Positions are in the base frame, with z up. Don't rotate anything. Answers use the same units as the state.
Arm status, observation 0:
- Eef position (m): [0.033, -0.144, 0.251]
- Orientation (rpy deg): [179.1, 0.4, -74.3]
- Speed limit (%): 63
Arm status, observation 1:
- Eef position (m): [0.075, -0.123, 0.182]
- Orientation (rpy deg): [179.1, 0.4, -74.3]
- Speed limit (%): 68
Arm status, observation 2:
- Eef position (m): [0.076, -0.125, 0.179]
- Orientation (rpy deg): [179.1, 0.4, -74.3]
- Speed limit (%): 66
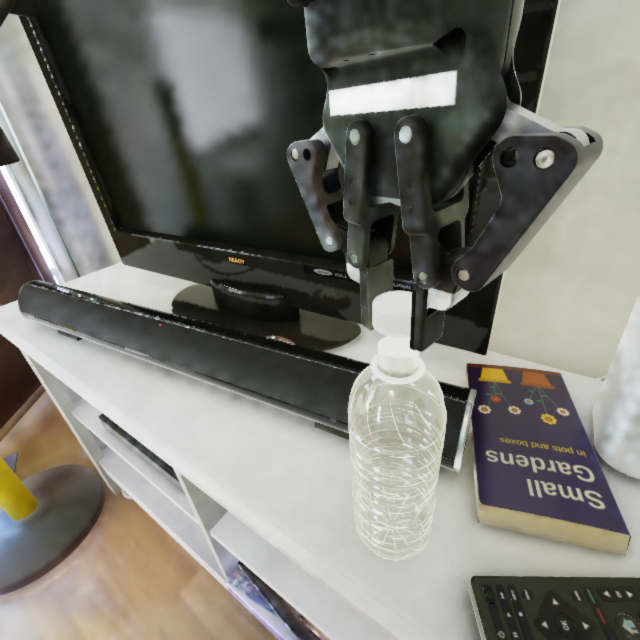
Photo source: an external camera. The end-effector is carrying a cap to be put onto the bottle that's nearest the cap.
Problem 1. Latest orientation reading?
[179.1, 0.4, -74.3]
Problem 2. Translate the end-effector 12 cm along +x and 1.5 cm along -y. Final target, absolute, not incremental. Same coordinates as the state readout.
[0.196, -0.140, 0.179]
